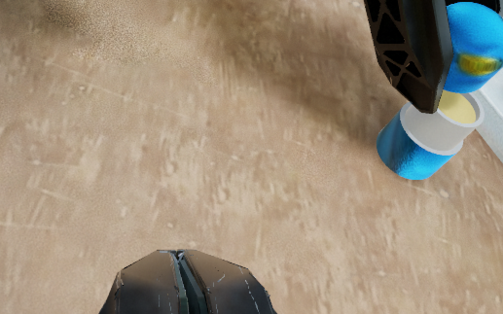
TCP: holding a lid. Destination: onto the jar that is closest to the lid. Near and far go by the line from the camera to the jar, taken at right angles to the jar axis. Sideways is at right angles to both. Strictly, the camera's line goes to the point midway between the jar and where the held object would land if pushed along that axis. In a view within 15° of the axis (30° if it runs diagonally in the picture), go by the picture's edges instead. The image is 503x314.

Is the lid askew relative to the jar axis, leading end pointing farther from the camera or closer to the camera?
Farther
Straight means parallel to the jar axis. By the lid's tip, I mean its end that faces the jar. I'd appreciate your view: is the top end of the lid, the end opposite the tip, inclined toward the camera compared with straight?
Yes
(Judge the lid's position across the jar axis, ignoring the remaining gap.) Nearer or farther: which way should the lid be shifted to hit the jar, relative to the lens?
Nearer
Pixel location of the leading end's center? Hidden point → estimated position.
[450, 61]
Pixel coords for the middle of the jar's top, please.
[456, 102]
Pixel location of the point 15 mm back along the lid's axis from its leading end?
[471, 38]
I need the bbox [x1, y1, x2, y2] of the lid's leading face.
[412, 30, 488, 94]
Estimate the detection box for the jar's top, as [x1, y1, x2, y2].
[427, 79, 484, 127]
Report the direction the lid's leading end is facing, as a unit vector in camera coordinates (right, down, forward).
[-0.11, 0.39, 0.92]
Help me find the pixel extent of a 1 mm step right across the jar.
2.4
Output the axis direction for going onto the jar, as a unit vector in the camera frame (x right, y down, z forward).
[-0.23, 0.51, 0.83]
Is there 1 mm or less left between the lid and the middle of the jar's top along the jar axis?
No
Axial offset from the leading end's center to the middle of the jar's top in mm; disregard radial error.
12.2 mm
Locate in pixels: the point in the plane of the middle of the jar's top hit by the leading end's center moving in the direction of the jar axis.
[432, 81]
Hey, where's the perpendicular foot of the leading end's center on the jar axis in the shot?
[475, 83]
